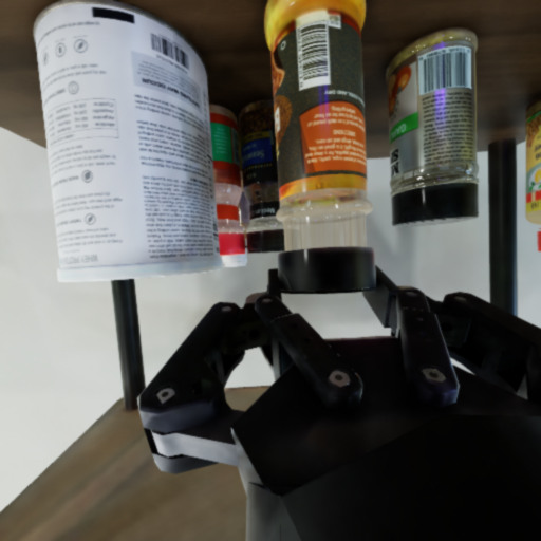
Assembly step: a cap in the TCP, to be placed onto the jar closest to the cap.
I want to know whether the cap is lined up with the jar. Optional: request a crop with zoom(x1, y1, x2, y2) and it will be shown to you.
zoom(230, 130, 420, 320)
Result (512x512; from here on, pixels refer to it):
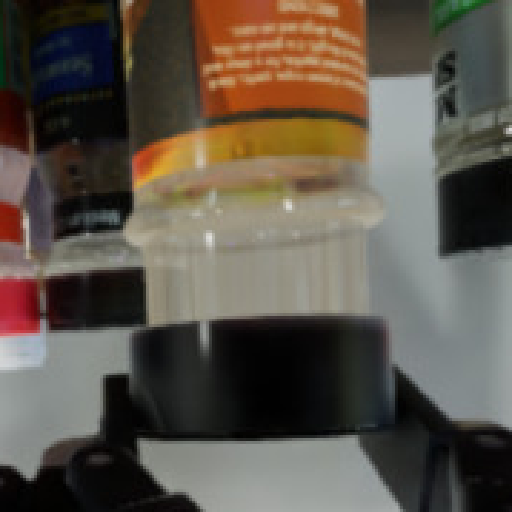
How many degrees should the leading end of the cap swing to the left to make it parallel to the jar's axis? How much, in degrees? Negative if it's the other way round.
0.2
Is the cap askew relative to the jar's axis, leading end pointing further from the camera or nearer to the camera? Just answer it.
Further
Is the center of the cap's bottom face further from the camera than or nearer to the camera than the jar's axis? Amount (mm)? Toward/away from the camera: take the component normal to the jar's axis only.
Can't tell exactly from this view: probably between 7.0 mm nearer and 14.0 mm further. A closer look or another angle would help.
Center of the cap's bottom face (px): (253, 329)
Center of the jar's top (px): (251, 239)
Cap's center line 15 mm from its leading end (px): (257, 398)
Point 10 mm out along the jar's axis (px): (253, 286)
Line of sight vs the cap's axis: 85.0°
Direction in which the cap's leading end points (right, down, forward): [-0.04, -1.00, 0.03]
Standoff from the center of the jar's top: 19.4 mm
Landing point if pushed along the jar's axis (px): (249, 239)
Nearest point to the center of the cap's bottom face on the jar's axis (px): (255, 329)
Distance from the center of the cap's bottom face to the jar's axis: 0.5 mm
